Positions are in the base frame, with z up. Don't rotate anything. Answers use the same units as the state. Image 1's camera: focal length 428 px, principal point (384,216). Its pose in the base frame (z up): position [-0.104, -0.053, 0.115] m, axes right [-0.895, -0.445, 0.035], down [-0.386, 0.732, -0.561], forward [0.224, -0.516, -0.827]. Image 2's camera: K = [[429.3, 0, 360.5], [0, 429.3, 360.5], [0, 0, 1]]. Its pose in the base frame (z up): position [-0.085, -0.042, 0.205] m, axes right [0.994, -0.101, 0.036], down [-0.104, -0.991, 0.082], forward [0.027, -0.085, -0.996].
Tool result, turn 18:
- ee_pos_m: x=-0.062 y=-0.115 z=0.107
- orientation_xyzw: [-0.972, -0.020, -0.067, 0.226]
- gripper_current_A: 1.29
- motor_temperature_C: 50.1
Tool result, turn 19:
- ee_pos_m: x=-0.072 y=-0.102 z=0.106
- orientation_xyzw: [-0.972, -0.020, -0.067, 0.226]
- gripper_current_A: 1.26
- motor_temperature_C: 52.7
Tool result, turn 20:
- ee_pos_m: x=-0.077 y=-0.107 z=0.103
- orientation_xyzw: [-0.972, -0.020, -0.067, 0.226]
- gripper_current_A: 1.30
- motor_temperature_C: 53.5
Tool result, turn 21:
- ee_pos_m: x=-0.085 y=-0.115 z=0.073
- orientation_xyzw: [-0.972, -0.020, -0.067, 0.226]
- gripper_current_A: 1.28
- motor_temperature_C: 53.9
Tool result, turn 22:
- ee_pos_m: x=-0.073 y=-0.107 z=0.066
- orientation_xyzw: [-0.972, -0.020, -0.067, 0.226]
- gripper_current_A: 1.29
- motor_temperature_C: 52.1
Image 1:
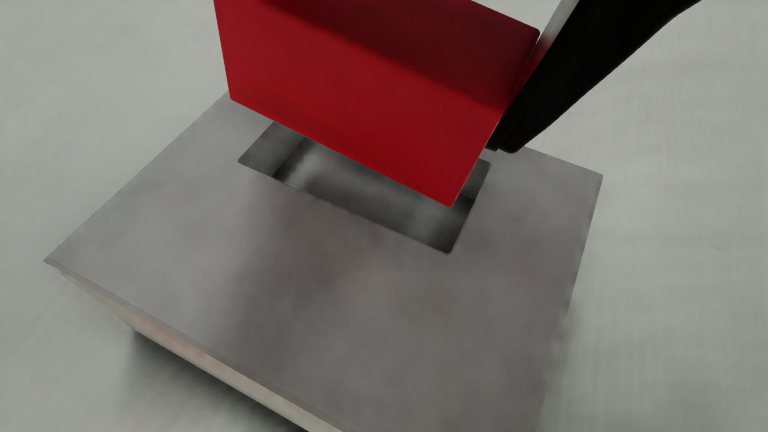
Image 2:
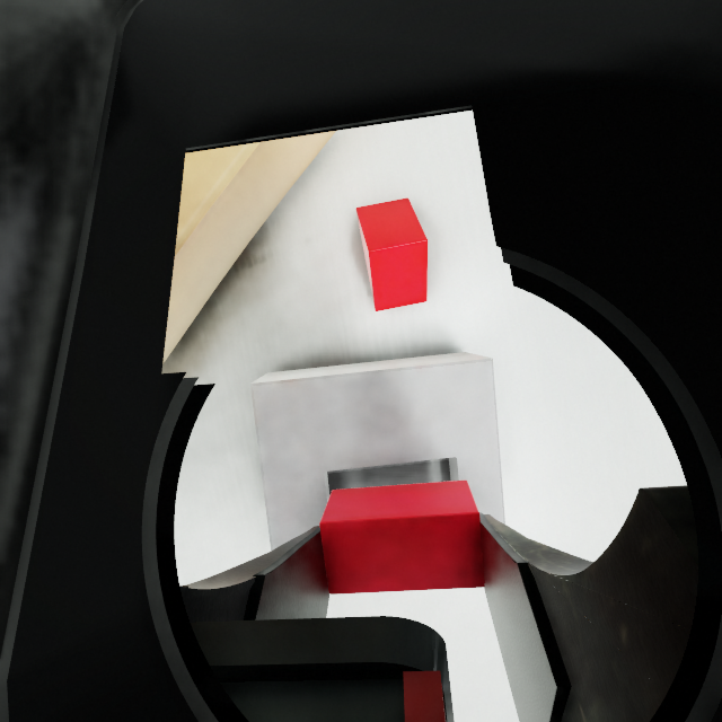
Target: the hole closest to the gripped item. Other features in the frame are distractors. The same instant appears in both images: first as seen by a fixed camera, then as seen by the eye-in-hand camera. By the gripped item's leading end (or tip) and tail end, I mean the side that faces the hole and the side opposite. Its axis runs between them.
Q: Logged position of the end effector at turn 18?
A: x=-0.062 y=-0.115 z=0.107
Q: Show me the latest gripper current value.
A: 1.29 A
